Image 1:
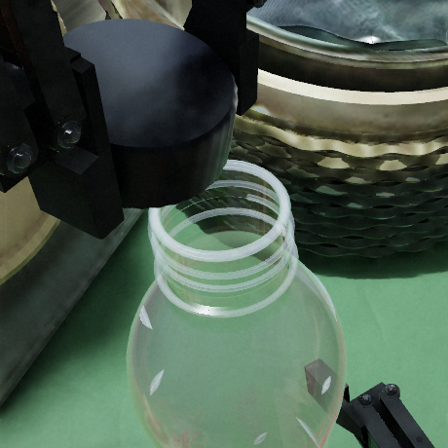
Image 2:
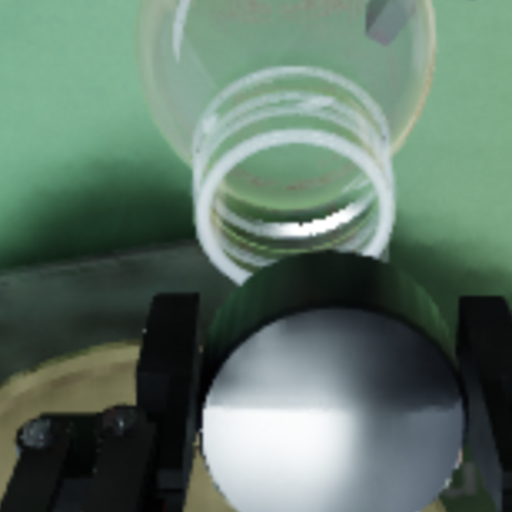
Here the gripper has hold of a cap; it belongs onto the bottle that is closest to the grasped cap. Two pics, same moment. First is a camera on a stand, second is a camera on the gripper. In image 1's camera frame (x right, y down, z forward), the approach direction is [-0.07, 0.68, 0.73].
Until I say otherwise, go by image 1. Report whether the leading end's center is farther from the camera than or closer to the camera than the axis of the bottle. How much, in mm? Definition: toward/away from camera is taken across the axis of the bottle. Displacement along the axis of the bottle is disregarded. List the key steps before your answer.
Image 1: leading end at (138, 138), bottle at (220, 204)
Image 2: leading end at (327, 366), bottle at (295, 219)
Let g be the gap along the axis, d the offset away from image 1's camera, and s the offset to the right in image 1
s ≈ -15.6 mm
In image 1 it looks 16.7 mm out along the axis: 0.71 g + 0.7 d + 0.04 s = 16.7
In image 2 it looks 3.8 mm across the axis (right is positive): -0.77 d - 0.64 s = 3.8
Solving: g = 16.5 mm, d = 8.0 mm
Answer: 8.0 mm farther
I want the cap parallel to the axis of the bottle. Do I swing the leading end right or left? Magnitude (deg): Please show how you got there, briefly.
Leading end at (138, 138)
10 mm back along its center line: (139, 106)
If it were straight, that would be at (130, 102)
The difference has a component of 8.0 px right
At about 4.88 px/mm, that's 8.0 / 4.88 = 1.6 mm
Its tail end leans asin(1.6 / 10) = 9° that way, so its leading end points left
Answer: 9 deg right
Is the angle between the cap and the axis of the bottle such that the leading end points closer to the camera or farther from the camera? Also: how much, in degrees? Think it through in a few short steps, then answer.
Leading end at (138, 138)
10 mm back along its center line: (139, 106)
If it were straight, that would be at (130, 102)
The difference has a component of 3.9 px closer to the camera
At about 2.85 px/mm, that's 3.9 / 2.85 = 1.4 mm
Its tail end leans asin(1.4 / 10) = 8° that way, so its leading end points farther from the camera
Answer: 8 deg farther
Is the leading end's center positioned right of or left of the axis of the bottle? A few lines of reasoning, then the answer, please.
Leading end at (138, 138), bottle at (220, 204)
Gap along the axis ≈ 16.6 mm
Pushed straight on, it lands at (150, 191)
Its miss has a component of 66.7 px left
Scale that way ≈ 4.29 px/mm
Offset = 66.7 / 4.29 = 15.5 mm
Answer: left
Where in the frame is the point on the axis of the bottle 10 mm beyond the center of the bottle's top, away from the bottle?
(216, 173)
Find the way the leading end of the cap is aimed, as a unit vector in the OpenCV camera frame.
[-0.27, 0.59, 0.76]
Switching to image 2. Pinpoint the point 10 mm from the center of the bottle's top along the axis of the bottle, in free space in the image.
(297, 255)
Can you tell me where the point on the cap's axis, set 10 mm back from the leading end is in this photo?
(330, 400)
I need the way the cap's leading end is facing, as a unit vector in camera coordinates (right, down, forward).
[-0.05, -0.21, 0.98]
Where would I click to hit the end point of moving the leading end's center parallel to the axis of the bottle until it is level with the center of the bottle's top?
(322, 299)
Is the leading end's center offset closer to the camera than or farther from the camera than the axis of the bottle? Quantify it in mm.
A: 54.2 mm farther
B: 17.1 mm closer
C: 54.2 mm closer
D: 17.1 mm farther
D
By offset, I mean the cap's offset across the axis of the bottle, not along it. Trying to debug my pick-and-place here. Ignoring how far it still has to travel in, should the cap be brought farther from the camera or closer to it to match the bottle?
Closer
